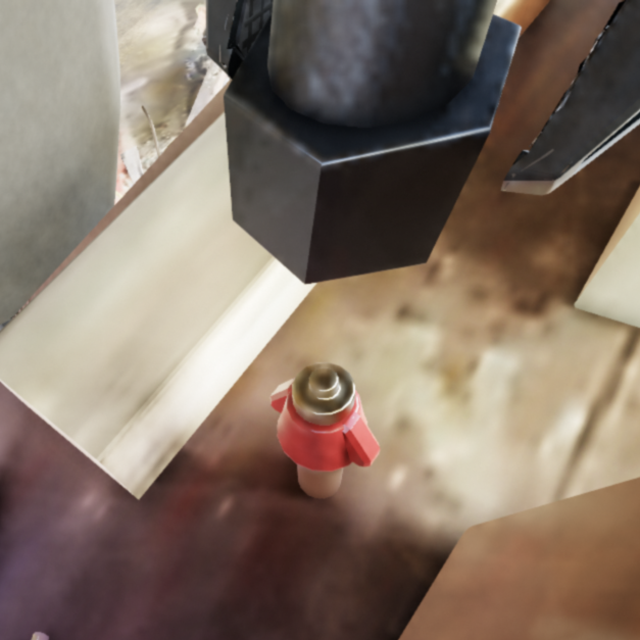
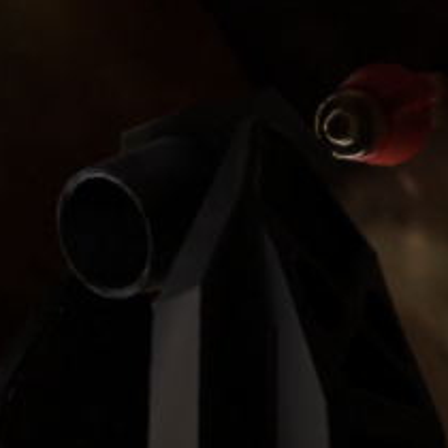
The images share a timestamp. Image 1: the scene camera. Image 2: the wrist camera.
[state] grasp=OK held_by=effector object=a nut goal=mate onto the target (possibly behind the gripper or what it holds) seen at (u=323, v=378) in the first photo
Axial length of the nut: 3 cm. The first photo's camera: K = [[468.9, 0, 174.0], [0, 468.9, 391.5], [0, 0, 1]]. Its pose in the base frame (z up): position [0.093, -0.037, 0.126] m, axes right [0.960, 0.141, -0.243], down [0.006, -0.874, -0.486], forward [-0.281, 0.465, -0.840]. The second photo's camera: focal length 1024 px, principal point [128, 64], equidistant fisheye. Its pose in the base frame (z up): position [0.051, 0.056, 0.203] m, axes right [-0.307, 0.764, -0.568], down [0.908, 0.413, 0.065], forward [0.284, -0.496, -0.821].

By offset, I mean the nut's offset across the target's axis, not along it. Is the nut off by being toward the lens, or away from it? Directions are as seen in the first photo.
Away from the lens, 4.1 mm.
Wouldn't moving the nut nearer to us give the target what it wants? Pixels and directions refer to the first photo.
Yes
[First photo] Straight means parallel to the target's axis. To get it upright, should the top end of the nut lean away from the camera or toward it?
away
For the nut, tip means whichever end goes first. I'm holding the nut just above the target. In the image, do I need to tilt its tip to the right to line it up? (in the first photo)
Yes
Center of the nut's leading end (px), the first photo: [339, 202]
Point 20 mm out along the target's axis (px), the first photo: [327, 303]
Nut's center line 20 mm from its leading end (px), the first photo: [378, 5]
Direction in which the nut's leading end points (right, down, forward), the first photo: [0.17, 0.40, 0.90]
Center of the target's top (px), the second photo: [336, 128]
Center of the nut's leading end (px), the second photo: [260, 179]
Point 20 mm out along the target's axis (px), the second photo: [282, 145]
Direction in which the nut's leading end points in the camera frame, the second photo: [0.66, -0.11, 0.74]
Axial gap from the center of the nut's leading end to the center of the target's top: 33.4 mm
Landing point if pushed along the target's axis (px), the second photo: [356, 145]
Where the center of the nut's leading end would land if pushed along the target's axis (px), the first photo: [329, 358]
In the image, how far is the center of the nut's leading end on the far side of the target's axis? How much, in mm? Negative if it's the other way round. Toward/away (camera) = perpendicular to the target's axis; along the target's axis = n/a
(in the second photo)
-2.3
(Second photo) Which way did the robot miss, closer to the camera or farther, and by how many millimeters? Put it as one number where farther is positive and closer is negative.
-2.3 mm
